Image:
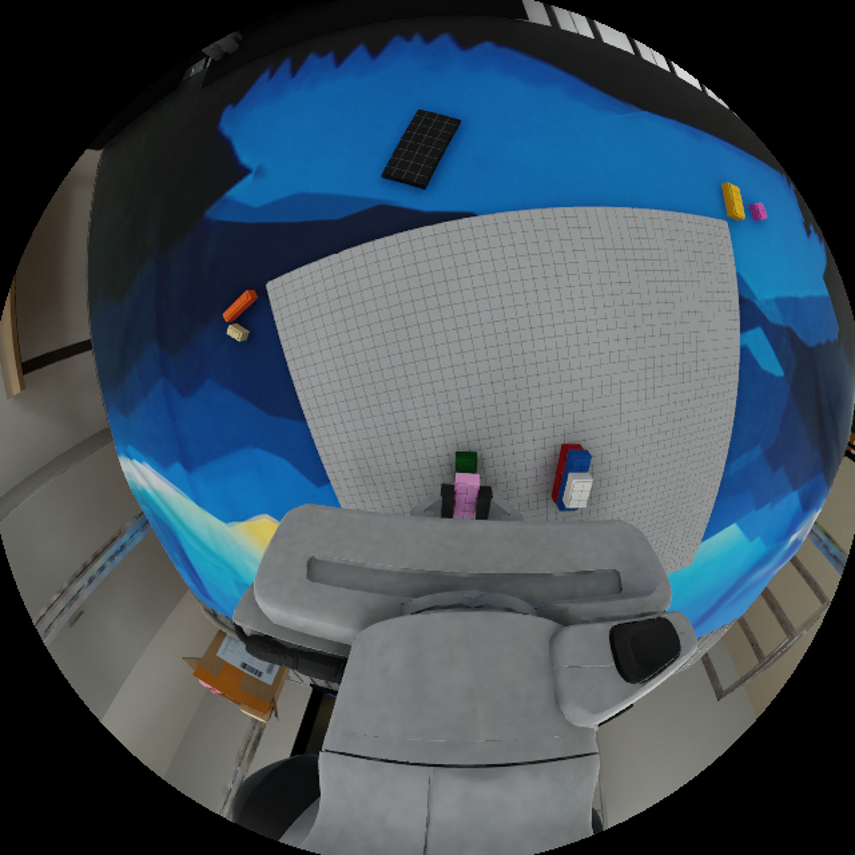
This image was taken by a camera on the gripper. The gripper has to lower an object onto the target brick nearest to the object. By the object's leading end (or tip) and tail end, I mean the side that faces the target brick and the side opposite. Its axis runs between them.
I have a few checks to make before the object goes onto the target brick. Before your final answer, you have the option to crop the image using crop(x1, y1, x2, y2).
crop(350, 430, 490, 570)
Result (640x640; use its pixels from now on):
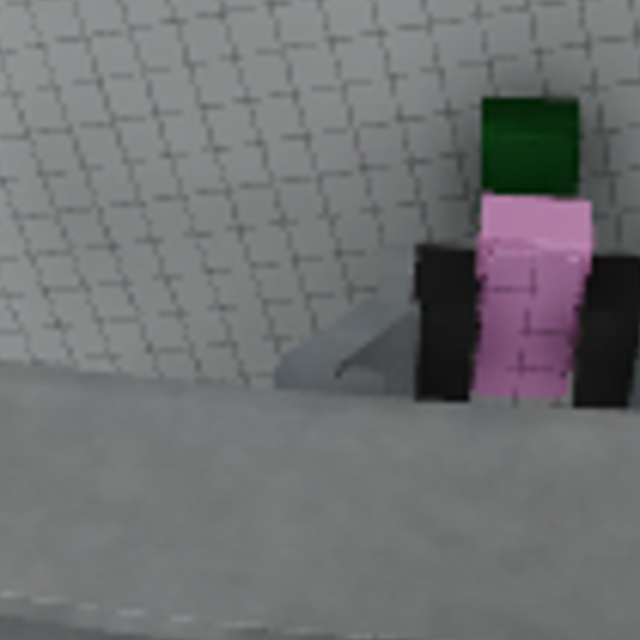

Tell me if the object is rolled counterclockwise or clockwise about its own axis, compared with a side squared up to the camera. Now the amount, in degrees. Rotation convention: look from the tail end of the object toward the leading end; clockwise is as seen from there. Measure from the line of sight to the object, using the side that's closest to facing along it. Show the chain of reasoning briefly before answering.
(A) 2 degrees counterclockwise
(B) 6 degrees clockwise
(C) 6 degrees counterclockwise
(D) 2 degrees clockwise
Across its leading end, its midline runs from x=474, y=273 to x=577, y=280
Square to the camera, that would run from x=474, y=277 to x=577, y=276
So it's rolled about 6° clockwise
So: B

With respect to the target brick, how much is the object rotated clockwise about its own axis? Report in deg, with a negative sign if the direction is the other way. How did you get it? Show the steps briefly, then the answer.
Across its leading end, its midline runs from x=474, y=273 to x=577, y=280
Matched to the target brick, that would run from x=474, y=275 to x=577, y=278
So it's rolled about 3° clockwise
So: +3

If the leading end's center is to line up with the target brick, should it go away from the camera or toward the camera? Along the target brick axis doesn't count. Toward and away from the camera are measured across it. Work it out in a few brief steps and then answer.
Leading end at x=526, y=277, target brick at x=527, y=219
Gap along the axis ≈ 12.9 mm
Pushed straight on, it lands at x=525, y=231
Its miss has a component of 11.8 px away from the camera
Scale that way ≈ 5.27 px/mm
Offset = 11.8 / 5.27 = 2.2 mm
So: Toward

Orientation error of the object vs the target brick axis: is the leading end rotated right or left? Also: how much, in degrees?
Right, 1 degree
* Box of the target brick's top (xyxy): [480, 136, 577, 296]
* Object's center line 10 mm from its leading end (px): x=525, y=323
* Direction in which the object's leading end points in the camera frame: [0.10, -0.51, 0.85]
